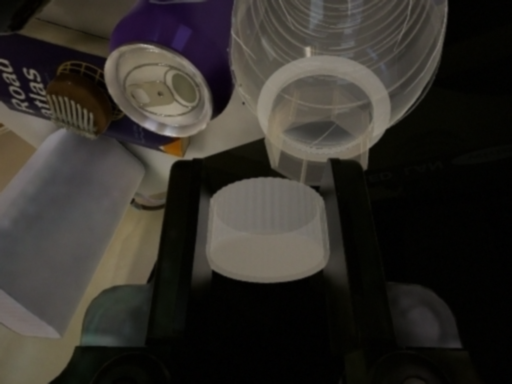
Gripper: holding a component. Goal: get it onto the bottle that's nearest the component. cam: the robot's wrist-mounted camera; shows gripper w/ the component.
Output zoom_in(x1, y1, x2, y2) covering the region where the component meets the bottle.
zoom_in(100, 60, 380, 340)
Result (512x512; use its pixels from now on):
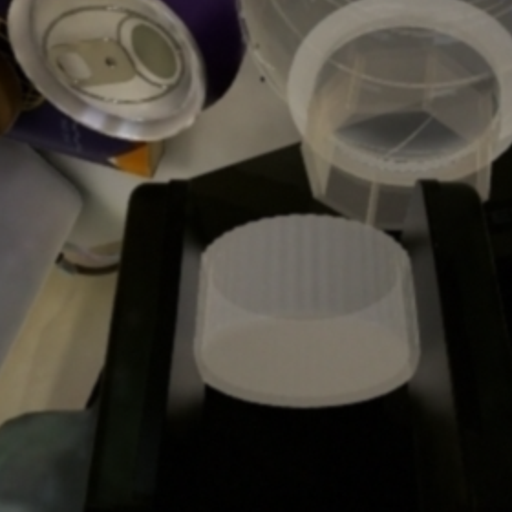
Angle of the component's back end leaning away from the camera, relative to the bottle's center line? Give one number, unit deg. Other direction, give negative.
1
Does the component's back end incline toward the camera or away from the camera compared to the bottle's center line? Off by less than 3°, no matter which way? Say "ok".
ok
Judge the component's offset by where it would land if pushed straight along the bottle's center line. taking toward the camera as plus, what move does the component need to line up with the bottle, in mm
+14.7 mm
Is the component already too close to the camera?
No
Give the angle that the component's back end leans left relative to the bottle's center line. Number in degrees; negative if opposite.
-11
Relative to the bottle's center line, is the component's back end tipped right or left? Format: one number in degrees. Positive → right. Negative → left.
11
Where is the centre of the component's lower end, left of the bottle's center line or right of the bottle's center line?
Left
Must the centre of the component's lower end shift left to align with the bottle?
No
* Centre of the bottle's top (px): (395, 174)
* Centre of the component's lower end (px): (304, 277)
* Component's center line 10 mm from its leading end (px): (304, 344)
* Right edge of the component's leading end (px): (410, 279)
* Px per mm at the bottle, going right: 8.2
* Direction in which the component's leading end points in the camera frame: [0.01, -0.82, 0.57]
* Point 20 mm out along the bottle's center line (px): (377, 314)
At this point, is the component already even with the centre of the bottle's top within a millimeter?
No
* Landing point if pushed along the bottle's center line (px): (314, 231)
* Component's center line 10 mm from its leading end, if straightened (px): (289, 342)
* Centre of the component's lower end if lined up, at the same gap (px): (389, 224)
